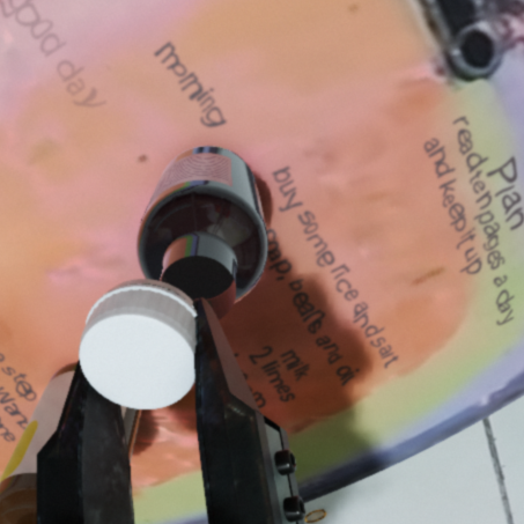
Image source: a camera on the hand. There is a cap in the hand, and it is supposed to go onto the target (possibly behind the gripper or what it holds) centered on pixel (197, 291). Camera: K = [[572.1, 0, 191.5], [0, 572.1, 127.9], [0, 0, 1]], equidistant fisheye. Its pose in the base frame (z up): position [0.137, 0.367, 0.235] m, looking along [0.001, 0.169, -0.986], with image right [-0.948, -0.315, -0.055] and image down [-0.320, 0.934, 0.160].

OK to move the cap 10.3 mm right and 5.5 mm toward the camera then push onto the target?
Not yet. Swing the cap's rear end 2° right and 3° toward the camera, pivoting on its leading end. Then make that move, and guide it straight on.
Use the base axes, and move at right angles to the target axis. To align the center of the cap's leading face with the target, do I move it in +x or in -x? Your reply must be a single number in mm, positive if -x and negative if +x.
9.4
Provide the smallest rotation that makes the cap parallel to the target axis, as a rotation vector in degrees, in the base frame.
[4, -2, 0]
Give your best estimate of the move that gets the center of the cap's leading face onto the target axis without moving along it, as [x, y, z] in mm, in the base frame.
[-9.4, -7.0, 0.0]
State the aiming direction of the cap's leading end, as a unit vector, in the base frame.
[-0.03, -0.06, -1.00]
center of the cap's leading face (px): (149, 327)
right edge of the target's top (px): (235, 298)
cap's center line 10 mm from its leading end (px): (141, 349)
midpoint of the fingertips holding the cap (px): (148, 316)
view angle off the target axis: 26°
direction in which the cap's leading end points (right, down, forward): [0.10, -0.21, 0.97]
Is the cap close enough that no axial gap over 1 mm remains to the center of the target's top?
no
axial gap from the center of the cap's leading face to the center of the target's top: 13.6 mm
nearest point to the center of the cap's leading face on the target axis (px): (194, 315)
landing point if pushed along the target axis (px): (155, 302)
